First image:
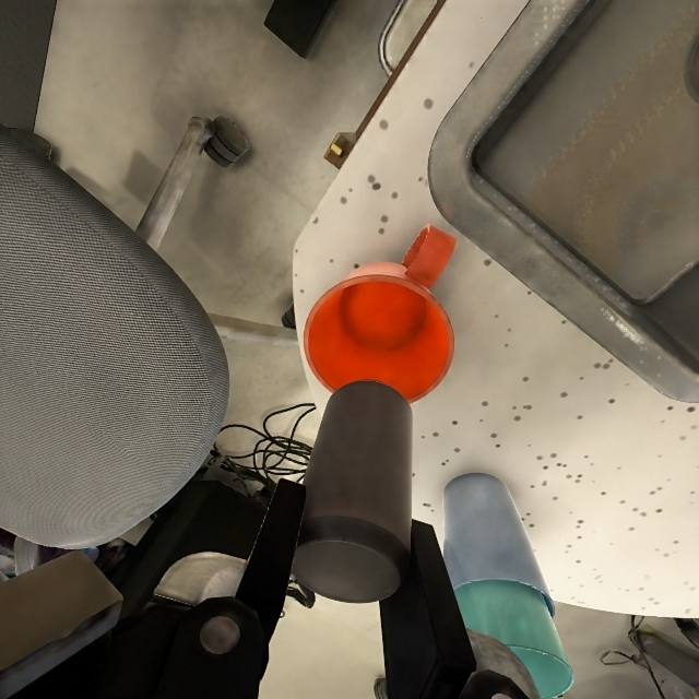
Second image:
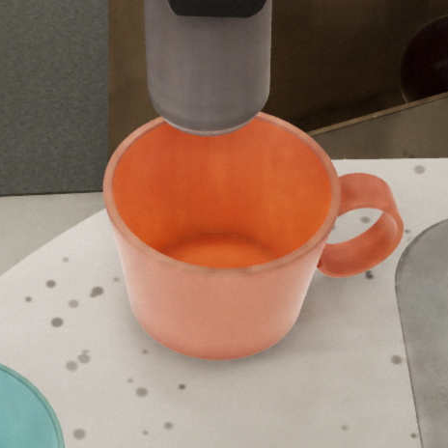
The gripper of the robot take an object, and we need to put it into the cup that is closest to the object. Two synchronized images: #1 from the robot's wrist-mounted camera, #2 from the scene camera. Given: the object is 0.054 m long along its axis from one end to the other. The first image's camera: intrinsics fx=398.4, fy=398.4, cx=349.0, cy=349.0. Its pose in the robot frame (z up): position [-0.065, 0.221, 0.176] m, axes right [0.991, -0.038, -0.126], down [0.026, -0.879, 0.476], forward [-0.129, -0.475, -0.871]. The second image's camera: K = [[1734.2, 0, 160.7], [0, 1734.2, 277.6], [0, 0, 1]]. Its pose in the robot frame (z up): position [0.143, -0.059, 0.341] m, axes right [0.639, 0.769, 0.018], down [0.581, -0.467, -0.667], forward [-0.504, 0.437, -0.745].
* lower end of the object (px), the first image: [369, 409]
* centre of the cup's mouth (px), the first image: [376, 348]
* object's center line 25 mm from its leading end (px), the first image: [360, 468]
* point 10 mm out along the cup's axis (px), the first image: [375, 361]
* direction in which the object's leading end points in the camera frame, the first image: [0.14, -0.51, 0.85]
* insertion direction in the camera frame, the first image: [0.13, -0.48, 0.87]
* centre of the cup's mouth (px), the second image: [222, 185]
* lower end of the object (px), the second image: [208, 100]
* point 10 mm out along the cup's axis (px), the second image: [223, 156]
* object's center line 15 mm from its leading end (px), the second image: [208, 51]
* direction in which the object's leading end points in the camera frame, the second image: [0.03, 0.66, 0.75]
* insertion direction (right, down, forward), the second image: [-0.02, 0.67, 0.75]
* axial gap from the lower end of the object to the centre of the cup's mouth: 31 mm
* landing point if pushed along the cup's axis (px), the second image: [203, 195]
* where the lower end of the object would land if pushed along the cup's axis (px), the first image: [376, 361]

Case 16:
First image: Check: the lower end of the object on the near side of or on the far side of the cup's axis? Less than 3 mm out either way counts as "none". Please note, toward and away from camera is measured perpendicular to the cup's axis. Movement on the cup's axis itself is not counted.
far side

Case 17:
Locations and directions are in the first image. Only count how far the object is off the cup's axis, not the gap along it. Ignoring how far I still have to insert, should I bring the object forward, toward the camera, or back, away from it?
I should bring it forward.

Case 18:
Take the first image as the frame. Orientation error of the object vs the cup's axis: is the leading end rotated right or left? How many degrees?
1° right

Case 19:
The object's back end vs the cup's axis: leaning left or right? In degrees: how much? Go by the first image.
1° left

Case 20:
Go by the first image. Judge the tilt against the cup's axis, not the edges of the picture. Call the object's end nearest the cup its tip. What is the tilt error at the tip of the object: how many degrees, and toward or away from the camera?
3° toward the camera

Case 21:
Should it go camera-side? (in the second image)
No.

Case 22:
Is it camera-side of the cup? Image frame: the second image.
Yes.
